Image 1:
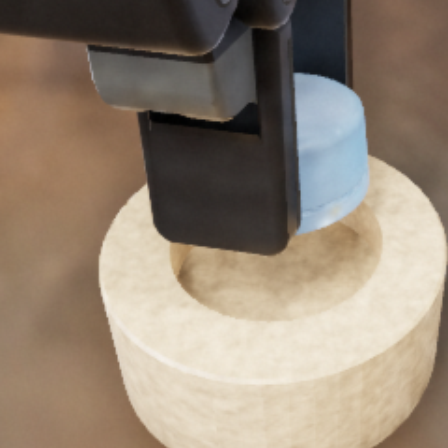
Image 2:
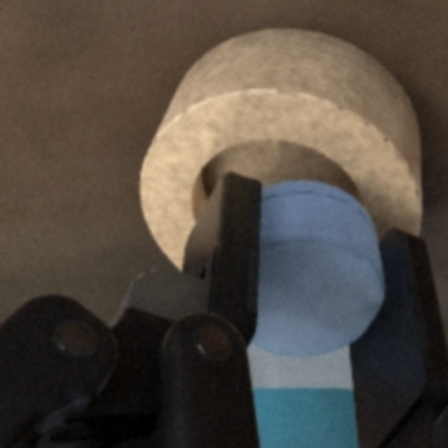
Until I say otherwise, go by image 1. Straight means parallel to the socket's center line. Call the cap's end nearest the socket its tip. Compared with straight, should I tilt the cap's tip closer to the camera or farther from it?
Farther from the camera.
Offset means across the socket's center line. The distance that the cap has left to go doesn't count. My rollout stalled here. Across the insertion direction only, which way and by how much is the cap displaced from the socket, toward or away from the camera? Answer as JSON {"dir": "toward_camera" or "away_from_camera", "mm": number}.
{"dir": "away_from_camera", "mm": 5.4}
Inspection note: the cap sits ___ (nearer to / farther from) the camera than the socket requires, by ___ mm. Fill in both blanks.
Farther from, 5.4 mm
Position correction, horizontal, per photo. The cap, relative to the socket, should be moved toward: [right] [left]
Left
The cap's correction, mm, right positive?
-0.8 mm
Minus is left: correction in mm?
-0.8 mm
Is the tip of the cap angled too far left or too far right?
Too far right
